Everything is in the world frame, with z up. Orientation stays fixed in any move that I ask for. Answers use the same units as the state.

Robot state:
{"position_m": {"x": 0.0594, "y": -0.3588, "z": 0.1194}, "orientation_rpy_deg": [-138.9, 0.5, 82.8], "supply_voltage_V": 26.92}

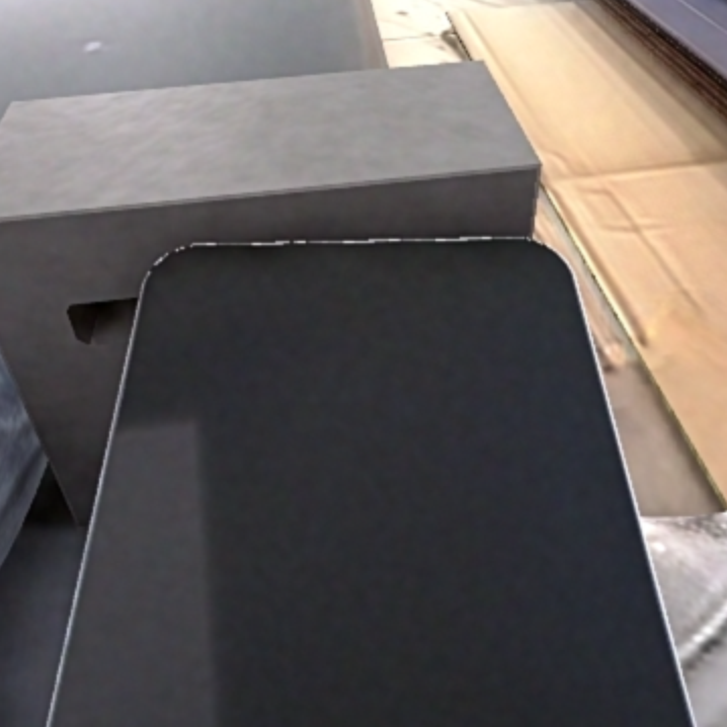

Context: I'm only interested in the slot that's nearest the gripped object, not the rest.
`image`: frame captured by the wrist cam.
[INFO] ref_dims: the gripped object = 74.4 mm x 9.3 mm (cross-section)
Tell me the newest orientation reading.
[-138.9, 0.5, 82.8]
